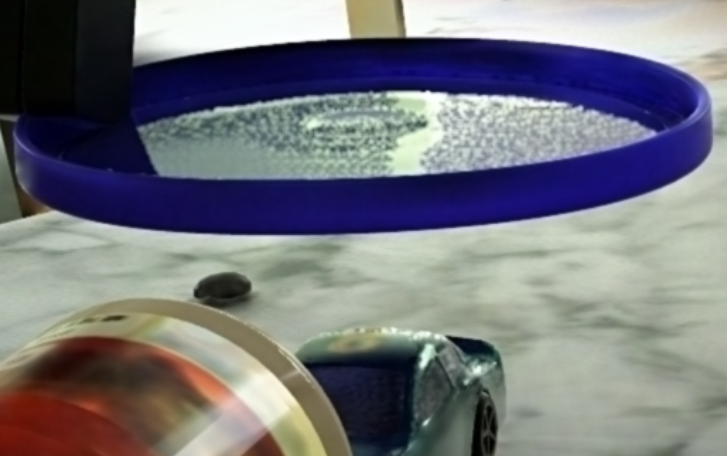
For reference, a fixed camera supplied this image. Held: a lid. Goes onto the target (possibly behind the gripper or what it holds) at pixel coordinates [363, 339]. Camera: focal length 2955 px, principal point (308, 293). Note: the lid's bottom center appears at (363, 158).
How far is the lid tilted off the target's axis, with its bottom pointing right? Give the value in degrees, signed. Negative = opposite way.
-1
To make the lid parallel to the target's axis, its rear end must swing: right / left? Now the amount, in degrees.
1° left
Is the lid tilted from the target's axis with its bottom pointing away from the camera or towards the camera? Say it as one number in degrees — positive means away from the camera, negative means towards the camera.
1
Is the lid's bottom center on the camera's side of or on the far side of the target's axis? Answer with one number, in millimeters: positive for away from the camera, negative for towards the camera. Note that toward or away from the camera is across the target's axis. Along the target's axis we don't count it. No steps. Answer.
-1.0
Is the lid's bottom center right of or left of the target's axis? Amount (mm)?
1.4 mm right
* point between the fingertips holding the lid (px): (52, 121)
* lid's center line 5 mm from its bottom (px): (361, 119)
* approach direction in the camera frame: [0.06, 0.97, 0.24]
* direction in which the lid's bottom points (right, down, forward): [0.05, 0.96, 0.27]
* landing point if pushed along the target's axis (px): (374, 340)
